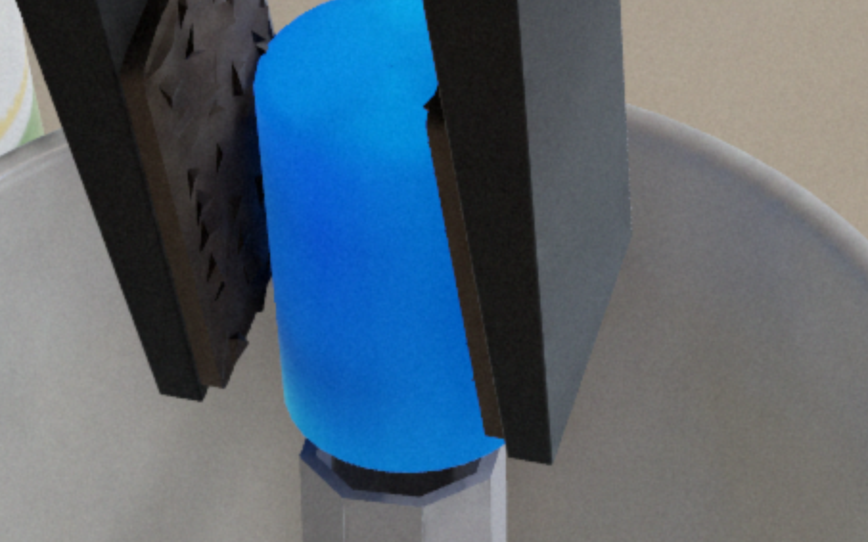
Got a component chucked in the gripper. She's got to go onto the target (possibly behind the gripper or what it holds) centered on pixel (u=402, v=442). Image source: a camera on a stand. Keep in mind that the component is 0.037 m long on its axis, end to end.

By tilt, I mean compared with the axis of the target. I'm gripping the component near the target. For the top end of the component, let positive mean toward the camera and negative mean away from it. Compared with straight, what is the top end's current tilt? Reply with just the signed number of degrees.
5
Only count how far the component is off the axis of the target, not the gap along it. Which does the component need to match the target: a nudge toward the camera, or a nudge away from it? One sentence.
It needs a nudge toward the camera.
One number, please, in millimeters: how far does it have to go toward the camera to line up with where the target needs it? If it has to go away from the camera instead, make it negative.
+4.8 mm
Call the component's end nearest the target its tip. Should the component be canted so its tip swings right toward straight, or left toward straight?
Left
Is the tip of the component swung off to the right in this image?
Yes.
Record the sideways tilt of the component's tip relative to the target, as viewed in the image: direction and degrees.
Right, 2°
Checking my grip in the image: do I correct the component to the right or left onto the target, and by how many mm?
Left, 1.3 mm
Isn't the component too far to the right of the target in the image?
Yes
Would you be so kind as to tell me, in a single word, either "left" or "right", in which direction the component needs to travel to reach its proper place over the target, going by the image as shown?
left
